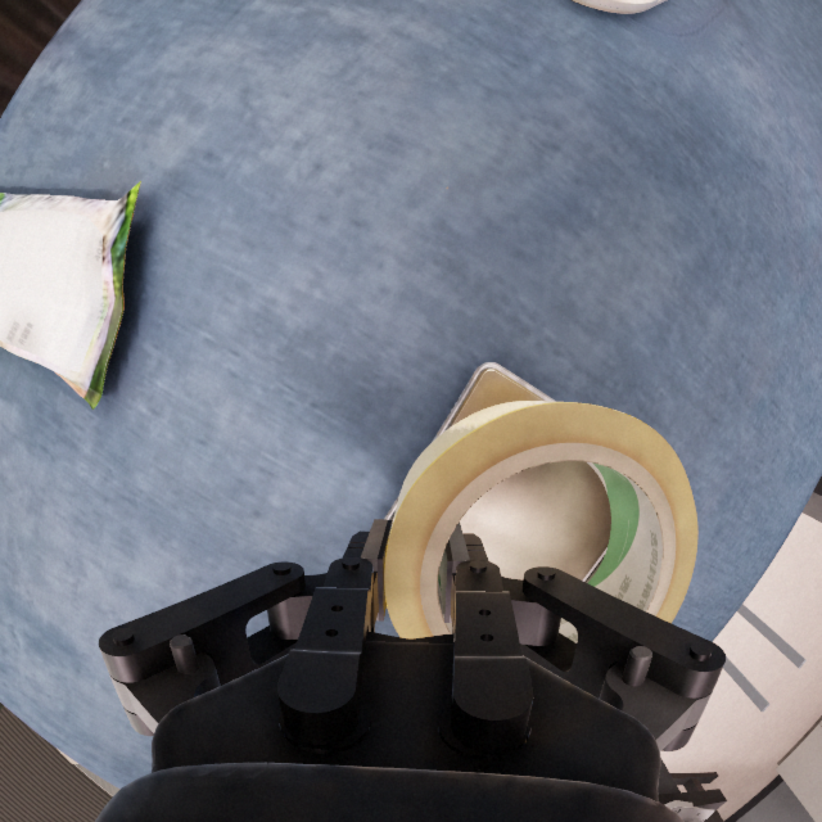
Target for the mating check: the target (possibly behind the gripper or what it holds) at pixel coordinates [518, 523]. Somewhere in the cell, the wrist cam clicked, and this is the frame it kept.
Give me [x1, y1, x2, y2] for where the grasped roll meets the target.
[250, 190, 730, 670]
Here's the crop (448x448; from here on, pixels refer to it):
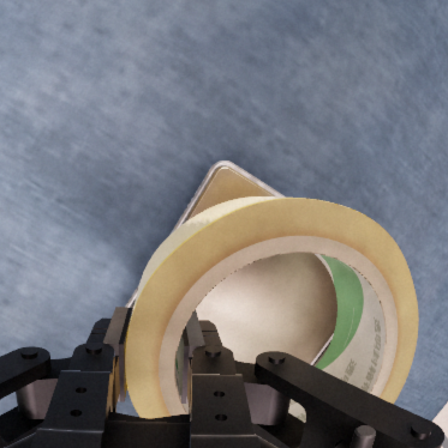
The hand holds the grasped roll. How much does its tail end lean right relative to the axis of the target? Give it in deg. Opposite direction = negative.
-3.7
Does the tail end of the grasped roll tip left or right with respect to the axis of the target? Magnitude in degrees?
Left, 3.7°
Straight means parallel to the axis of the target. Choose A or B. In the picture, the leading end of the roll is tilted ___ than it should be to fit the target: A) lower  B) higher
A
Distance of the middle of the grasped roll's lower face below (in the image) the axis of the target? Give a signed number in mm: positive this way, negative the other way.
-0.5
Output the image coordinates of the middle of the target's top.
(250, 310)
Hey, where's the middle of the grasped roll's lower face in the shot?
(257, 318)
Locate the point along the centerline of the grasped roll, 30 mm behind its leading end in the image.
(274, 342)
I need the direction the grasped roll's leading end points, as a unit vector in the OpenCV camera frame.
[0.03, -0.04, 1.00]
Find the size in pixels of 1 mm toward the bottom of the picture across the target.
1.9
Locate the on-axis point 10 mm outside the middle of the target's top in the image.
(256, 319)
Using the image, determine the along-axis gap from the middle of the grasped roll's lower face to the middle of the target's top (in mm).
9.3 mm
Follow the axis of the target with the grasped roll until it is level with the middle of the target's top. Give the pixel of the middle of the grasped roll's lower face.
(251, 309)
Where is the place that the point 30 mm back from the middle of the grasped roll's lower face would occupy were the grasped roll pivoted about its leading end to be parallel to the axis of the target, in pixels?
(278, 351)
